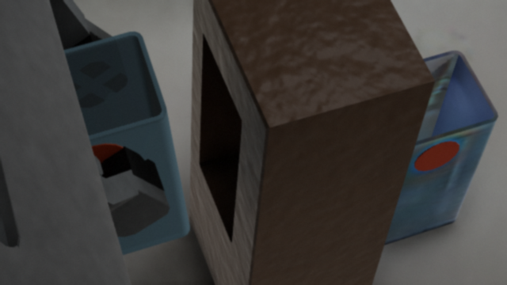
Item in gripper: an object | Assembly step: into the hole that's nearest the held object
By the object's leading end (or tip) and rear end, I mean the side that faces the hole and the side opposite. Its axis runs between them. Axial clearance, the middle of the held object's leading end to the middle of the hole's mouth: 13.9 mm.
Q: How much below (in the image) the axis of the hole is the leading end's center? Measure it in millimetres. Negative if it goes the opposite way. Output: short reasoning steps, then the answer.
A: Leading end at [168, 138], hole at [218, 145]
Gap along the axis ≈ 13.9 mm
Pushed straight in, it lands at [213, 126]
Its miss has a component of 20.1 px toward the top of the picture
Scale that way ≈ 3.42 px/mm
Offset = 20.1 / 3.42 = 5.9 mm
Final answer: -5.9
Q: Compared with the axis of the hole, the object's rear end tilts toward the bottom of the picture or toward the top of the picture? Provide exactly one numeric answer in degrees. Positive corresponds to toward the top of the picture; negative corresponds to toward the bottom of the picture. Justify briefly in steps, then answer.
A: Leading end at [168, 138]
20 mm back along its center line: [101, 158]
If it were straight, that would be at [101, 157]
The difference has a component of 0.7 px toward the bottom of the picture
At about 3.49 px/mm, that's 0.7 / 3.49 = 0.2 mm
Its rear end leans asin(0.2 / 20) = 1° that way, so its leading end points toward the top of the picture
Final answer: -1
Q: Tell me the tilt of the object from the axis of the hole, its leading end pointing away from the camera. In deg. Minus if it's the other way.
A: -7
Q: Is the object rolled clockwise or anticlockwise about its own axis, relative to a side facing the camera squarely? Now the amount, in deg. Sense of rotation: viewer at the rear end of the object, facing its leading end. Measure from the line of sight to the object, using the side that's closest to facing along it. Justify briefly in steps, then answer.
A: Across its leading end, its midline runs from [154, 98] to [181, 180]
Square to the camera, that would run from [153, 90] to [182, 186]
So it's rolled about 32° anticlockwise
Final answer: 32 degrees anticlockwise
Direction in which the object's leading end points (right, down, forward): [0.95, -0.28, 0.12]
